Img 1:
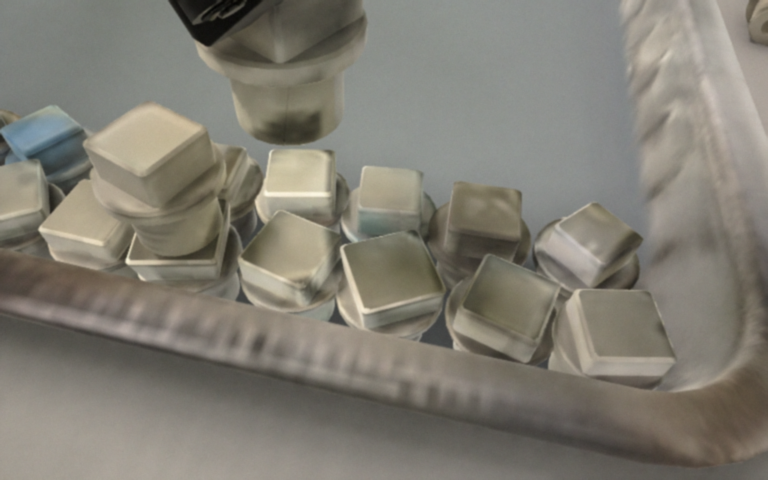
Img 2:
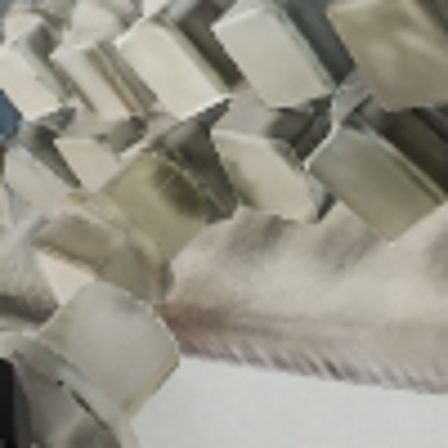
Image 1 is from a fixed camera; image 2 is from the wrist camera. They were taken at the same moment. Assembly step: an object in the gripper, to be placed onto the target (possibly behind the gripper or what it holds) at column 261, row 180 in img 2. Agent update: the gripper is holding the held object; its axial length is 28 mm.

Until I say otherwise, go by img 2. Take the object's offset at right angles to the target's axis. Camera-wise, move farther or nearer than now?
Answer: Farther

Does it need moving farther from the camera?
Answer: Yes.

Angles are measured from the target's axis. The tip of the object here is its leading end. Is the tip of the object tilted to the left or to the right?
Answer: The tip is tilted to the left.
